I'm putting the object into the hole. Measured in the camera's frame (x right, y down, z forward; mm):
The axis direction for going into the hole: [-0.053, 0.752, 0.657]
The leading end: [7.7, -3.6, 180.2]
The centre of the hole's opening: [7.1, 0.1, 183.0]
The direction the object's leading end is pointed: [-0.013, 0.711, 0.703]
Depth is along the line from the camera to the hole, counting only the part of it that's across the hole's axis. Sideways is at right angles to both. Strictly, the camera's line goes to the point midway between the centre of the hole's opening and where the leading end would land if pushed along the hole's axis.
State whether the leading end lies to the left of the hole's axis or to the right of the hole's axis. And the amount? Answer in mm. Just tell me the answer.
0.4 mm right

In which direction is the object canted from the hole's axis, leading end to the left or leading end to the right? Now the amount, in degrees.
2 degrees right

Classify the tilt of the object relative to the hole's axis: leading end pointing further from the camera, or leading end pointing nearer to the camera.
Further
